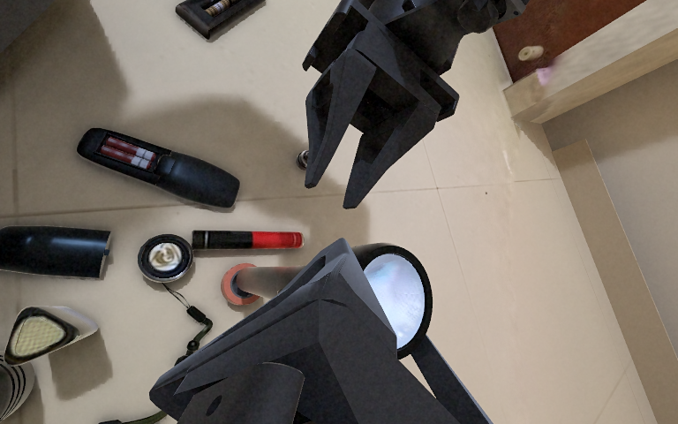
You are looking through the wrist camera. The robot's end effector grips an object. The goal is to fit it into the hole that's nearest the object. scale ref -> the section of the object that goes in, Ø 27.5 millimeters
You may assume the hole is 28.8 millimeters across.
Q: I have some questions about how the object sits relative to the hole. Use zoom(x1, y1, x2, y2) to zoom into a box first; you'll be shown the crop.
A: zoom(200, 240, 300, 340)
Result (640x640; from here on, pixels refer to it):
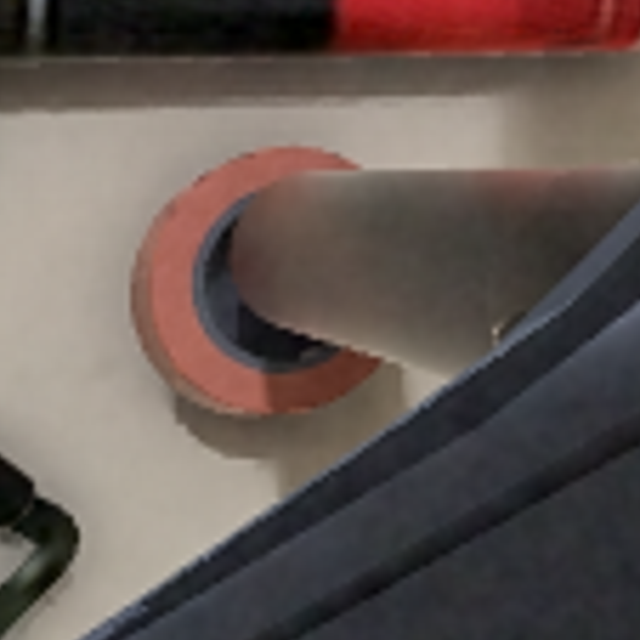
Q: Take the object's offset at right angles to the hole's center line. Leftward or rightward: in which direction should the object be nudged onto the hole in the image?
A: Leftward
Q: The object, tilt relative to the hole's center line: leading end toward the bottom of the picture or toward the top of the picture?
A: Up
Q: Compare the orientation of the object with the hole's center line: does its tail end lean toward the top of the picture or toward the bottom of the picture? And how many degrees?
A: Down, 6.4°
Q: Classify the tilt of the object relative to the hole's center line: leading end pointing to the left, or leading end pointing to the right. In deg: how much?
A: Right, 1.0°
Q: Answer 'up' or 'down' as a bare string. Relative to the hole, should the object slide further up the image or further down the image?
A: down
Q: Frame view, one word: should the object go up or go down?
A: down
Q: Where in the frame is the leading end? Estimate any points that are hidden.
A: [309, 249]
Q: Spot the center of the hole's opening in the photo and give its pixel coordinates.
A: [288, 277]
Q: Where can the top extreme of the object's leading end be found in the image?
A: [319, 170]
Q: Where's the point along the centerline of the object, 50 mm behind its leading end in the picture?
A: [385, 260]
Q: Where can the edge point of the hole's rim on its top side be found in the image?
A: [296, 195]
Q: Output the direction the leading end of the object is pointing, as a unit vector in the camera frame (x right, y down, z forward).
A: [-0.51, 0.17, 0.85]
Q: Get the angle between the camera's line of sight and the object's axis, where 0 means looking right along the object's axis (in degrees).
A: 13.3°
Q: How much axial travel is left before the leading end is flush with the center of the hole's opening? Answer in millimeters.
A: Hard to tell when looking along the axis: probably 0 to 18 mm. A side view would help.
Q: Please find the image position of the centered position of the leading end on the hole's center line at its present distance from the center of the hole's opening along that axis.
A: [295, 275]
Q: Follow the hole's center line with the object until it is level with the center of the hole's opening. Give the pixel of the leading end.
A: [302, 251]
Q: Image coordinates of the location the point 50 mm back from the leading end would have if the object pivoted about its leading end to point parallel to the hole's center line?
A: [395, 223]
